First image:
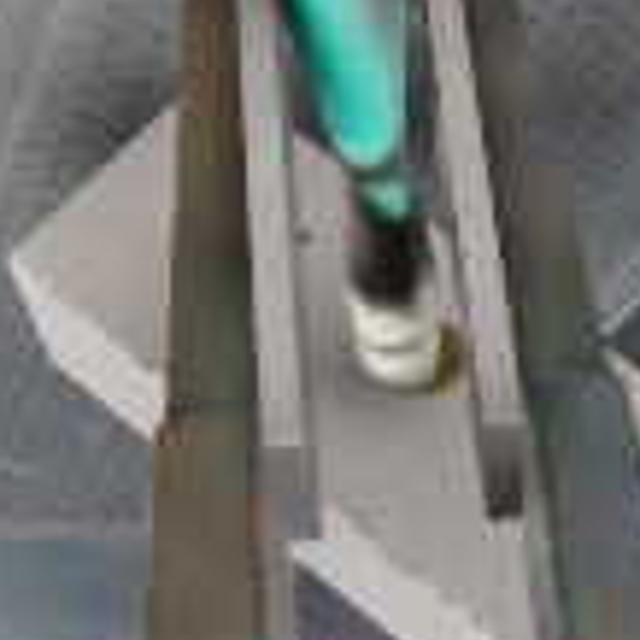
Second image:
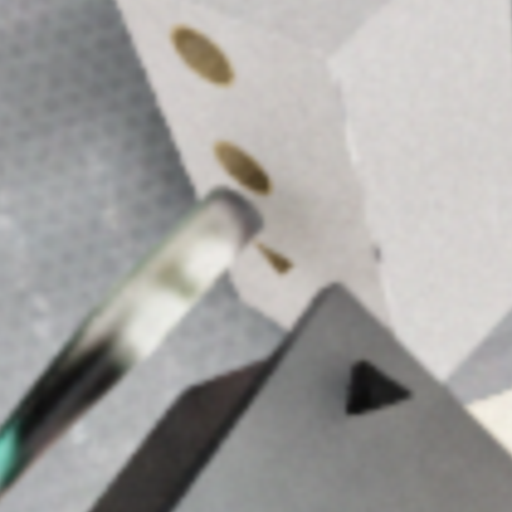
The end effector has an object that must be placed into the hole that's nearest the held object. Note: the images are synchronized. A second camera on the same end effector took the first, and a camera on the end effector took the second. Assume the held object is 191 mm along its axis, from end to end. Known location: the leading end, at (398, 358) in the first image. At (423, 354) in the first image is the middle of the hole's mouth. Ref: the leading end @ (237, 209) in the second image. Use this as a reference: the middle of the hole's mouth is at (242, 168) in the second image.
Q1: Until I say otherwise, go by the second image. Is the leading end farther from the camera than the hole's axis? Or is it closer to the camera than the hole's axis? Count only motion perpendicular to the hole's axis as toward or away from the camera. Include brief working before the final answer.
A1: The second image: leading end at (237, 209), hole at (242, 168)
The first image: leading end at (398, 358), hole at (423, 354)
Let g be the gap along the axis, d the offset away from the second image's camera, and s the offset downward in the second image
s ≈ 4.4 mm
In the second image it looks 5.7 mm out along the axis: 0.93 g + 0.37 d = 5.7
In the first image it looks -0.4 mm out along the axis: 0.45 g + 0.87 d - 0.19 s = -0.4
Solving: g = 7.5 mm, d = -3.4 mm
=> closer

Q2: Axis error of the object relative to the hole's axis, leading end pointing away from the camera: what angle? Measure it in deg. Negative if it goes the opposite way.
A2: 8

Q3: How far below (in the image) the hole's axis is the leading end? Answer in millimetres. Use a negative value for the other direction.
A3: 4.4
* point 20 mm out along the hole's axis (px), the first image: (419, 287)
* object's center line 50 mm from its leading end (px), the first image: (394, 216)
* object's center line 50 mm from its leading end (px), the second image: (39, 409)
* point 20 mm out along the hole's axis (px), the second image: (164, 245)
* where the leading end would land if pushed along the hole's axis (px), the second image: (266, 179)
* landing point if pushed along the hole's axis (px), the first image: (400, 382)

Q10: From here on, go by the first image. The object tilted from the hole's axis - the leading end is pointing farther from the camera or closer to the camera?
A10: farther

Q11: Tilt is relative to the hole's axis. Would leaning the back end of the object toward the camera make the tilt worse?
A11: Yes
